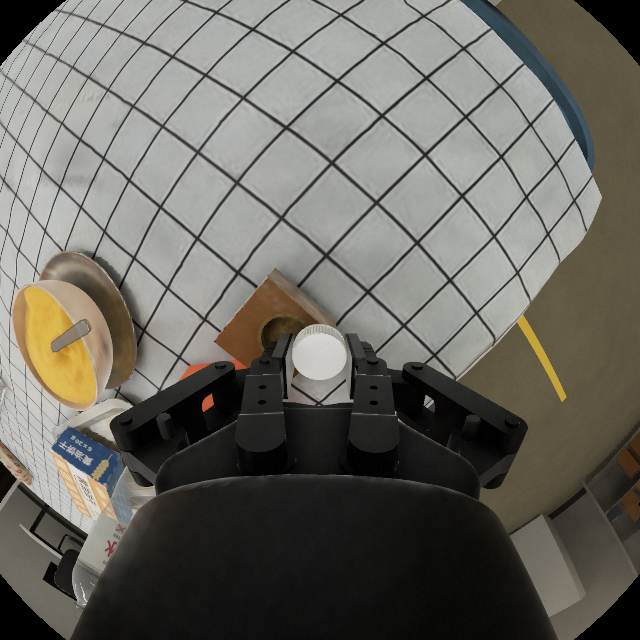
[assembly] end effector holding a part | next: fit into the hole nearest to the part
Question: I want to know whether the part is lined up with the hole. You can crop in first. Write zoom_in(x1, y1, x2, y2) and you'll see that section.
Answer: zoom_in(200, 200, 430, 430)
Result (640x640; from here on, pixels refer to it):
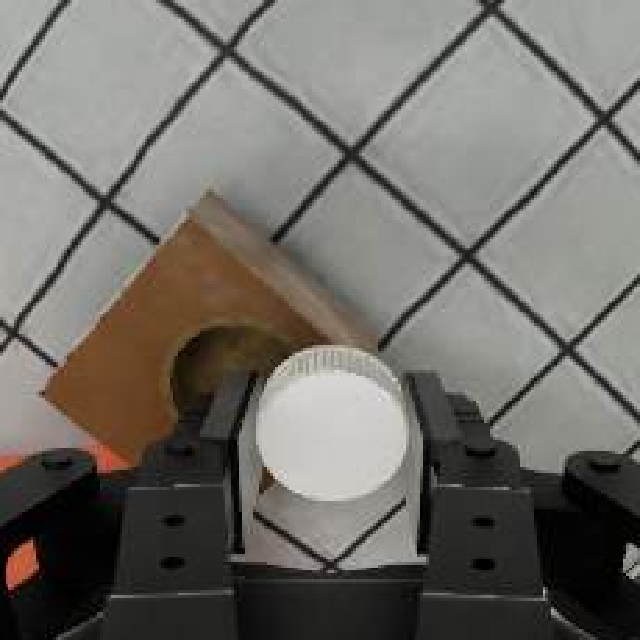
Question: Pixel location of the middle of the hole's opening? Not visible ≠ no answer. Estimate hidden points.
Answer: [237, 388]
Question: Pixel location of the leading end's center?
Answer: [332, 410]
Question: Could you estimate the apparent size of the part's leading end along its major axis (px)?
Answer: 144
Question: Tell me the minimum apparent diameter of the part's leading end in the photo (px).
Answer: 128
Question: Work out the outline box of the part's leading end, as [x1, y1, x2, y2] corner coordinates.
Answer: [260, 343, 404, 472]
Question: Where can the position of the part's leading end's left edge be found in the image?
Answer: [260, 401]
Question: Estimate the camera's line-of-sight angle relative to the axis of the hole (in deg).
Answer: 28
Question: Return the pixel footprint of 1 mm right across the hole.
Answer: 4.5
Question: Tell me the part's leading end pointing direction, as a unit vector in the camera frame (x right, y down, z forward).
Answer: [0.00, -0.36, 0.93]
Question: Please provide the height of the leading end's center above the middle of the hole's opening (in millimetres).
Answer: 15
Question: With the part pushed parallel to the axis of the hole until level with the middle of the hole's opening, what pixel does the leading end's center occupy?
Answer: [332, 378]
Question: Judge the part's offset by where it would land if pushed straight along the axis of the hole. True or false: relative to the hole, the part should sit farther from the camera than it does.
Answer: True
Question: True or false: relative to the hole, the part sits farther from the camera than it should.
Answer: False
